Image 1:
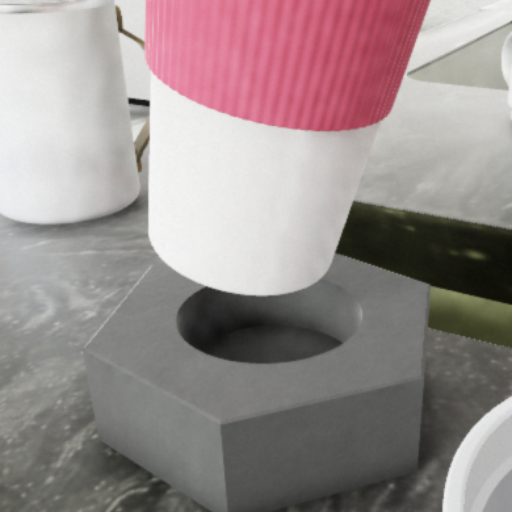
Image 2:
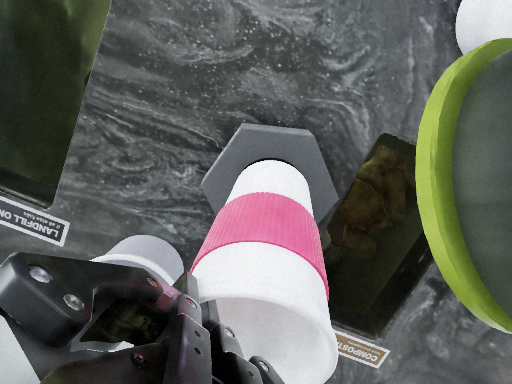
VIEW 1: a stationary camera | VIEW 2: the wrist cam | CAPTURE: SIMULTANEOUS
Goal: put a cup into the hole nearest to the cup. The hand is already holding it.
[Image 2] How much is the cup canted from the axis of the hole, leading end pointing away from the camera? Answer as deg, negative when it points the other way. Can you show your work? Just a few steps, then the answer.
If it were straight, the cup would be seen about 19° from end-on
It's seen about 32° from end-on
Its tail end leans 32 - 19 = 13° away from the camera, so its leading end points toward the camera
So: -13
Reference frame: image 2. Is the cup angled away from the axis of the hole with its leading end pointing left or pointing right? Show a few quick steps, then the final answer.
Leading end at x=271, y=192
50 mm back along its center line: x=266, y=225
If it were straight, that would be at x=274, y=213
The difference has a component of 9.2 px left
At about 1.28 px/mm, that's 9.2 / 1.28 = 7.2 mm
Its tail end leans asin(7.2 / 50) = 8° that way, so its leading end points right
So: Right
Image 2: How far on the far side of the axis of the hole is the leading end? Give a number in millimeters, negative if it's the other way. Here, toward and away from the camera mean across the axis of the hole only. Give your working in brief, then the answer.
Image 2: leading end at x=271, y=192, hole at x=270, y=192
Image 1: leading end at x=241, y=243, hole at x=269, y=313
Let g be the gap along the axis, d the offset away from image 2's camera, and s the offset to the right in image 2
s ≈ 1.4 mm
In image 2 it looks 0.5 mm out along the axis: 0.32 g + 0.95 d - 0.01 s = 0.5
In image 1 it looks 26.1 mm out along the axis: 0.87 g + 0.48 s = 26.1
Solving: g = 29.2 mm, d = -9.3 mm
So: -9.3
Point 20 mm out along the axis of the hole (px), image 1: x=267, y=266
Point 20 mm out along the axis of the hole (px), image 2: x=270, y=199
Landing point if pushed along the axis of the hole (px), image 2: x=270, y=183
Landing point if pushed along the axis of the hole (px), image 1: x=245, y=312
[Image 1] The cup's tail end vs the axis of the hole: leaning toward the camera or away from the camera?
Toward
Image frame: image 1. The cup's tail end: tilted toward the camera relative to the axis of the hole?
Yes
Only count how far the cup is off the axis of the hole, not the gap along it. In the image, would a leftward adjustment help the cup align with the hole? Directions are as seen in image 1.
No
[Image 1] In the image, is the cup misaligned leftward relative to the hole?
Yes
